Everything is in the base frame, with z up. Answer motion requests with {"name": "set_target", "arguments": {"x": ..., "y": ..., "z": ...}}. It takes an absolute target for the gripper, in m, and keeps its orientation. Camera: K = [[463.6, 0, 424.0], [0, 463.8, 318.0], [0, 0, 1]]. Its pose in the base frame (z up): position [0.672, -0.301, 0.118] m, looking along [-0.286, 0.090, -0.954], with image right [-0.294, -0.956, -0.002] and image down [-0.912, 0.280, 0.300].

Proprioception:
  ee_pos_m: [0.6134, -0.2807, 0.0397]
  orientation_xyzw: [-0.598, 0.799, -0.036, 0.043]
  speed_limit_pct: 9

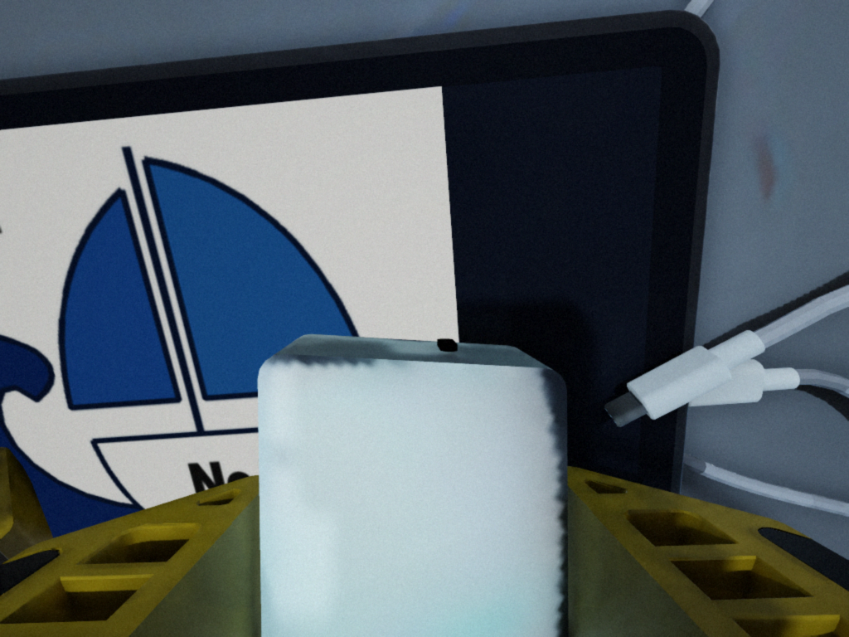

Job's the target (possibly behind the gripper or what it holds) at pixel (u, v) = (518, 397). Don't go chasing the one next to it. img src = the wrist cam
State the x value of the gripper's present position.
0.6134 m

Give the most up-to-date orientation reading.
[-0.598, 0.799, -0.036, 0.043]

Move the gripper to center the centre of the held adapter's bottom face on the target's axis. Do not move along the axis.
{"name": "set_target", "arguments": {"x": 0.6118, "y": -0.3071, "z": 0.0397}}
